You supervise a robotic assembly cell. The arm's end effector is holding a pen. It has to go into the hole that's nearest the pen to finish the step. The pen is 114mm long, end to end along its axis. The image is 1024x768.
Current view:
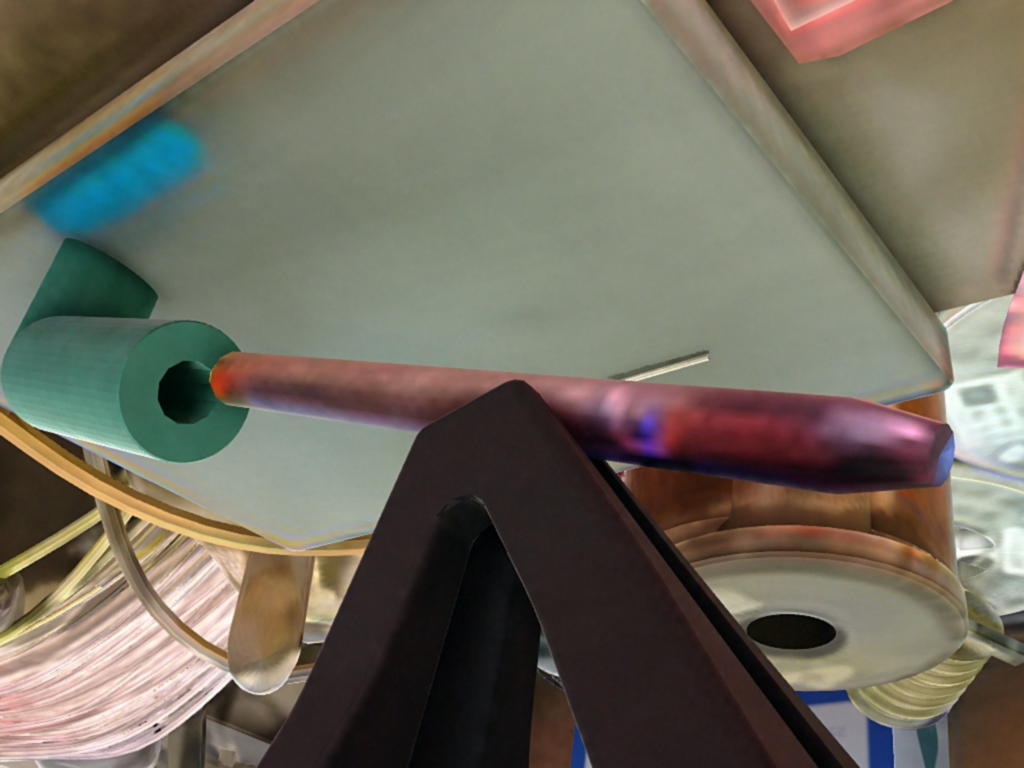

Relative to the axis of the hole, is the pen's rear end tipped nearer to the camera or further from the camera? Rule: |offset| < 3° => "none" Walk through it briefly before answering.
Leading end at (224, 377)
50 mm back along its center line: (429, 400)
If it were straight, that would be at (423, 400)
The difference has a component of 5.9 px further from the camera
At about 6.32 px/mm, that's 5.9 / 6.32 = 0.9 mm
Its rear end leans asin(0.9 / 50) = 1° that way, so its leading end points nearer to the camera
Final answer: none

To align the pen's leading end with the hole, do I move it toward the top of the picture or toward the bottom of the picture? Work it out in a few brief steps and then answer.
Leading end at (224, 377), hole at (188, 392)
Gap along the axis ≈ 4.1 mm
Pushed straight in, it lands at (212, 376)
Its miss has a component of 19.2 px toward the top of the picture
Scale that way ≈ 6.28 px/mm
Offset = 19.2 / 6.28 = 3.1 mm
Final answer: down

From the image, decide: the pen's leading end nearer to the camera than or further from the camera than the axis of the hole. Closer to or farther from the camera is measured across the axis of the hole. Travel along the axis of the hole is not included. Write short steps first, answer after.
Leading end at (224, 377), hole at (188, 392)
Gap along the axis ≈ 4.1 mm
Pushed straight in, it lands at (212, 376)
Its miss has a component of 21.4 px further from the camera
Scale that way ≈ 5.83 px/mm
Offset = 21.4 / 5.83 = 3.7 mm
Final answer: further

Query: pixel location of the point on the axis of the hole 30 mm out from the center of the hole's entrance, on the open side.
(289, 407)

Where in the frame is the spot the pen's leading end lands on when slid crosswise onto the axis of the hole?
(200, 394)
